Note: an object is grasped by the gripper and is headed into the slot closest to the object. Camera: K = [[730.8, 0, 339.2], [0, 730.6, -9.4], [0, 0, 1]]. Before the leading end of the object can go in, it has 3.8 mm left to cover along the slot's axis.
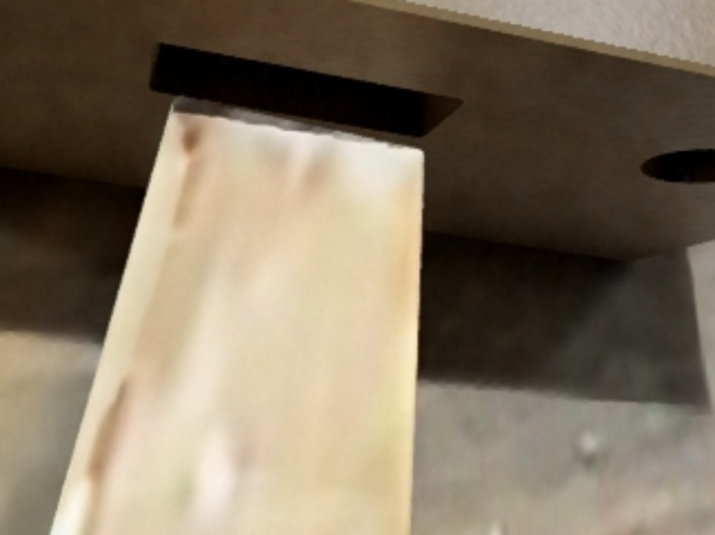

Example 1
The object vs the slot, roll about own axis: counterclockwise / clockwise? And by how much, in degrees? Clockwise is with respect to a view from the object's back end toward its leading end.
1 deg counterclockwise

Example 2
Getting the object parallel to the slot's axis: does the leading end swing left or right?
Left

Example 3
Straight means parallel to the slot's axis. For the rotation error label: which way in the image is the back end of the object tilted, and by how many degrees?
Left, 2°

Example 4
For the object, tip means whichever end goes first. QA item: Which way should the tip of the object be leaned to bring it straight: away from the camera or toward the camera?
The tip should be leaned 8° toward the camera.

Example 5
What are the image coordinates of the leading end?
x=296, y=135

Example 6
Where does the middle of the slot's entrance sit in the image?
x=302, y=95

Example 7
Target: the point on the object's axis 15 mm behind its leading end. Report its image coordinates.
x=265, y=332

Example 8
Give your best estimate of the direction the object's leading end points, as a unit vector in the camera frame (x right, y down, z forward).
[0.10, -0.78, 0.62]

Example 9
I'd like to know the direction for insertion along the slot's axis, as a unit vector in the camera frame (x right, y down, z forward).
[0.09, -0.86, 0.50]

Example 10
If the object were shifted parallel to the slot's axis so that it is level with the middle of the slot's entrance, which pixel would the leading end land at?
x=301, y=92

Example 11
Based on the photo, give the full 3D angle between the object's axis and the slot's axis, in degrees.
8
